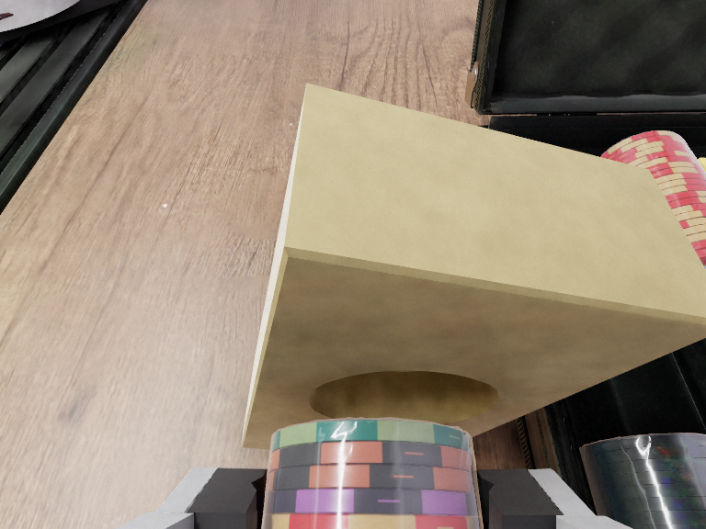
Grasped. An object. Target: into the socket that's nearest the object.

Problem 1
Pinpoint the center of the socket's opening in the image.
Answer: (402, 404)
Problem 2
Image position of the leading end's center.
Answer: (370, 436)
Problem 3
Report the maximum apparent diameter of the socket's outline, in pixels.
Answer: 190 px
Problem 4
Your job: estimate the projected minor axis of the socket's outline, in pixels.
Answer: 56 px
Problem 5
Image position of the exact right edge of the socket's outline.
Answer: (498, 403)
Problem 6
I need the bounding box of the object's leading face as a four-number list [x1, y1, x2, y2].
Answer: [272, 414, 471, 450]
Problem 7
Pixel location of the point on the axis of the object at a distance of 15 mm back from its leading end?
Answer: (371, 520)
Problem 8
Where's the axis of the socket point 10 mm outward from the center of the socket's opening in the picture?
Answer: (404, 451)
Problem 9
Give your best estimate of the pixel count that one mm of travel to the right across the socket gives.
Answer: 4.4
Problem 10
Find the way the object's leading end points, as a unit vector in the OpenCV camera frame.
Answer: [0.01, -0.85, 0.53]
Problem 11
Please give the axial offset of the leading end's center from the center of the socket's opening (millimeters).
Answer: 7.6 mm
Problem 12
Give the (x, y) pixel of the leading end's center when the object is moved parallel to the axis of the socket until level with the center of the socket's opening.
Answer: (370, 399)
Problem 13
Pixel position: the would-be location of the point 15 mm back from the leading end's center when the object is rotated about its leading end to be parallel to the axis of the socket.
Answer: (371, 520)
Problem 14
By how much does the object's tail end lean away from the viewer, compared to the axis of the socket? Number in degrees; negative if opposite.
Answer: 2
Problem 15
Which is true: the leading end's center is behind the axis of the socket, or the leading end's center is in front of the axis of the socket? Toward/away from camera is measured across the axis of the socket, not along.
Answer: in front
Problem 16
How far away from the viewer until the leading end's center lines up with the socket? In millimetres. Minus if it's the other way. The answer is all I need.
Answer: 3.6
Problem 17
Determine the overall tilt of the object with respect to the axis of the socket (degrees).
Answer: 2 degrees
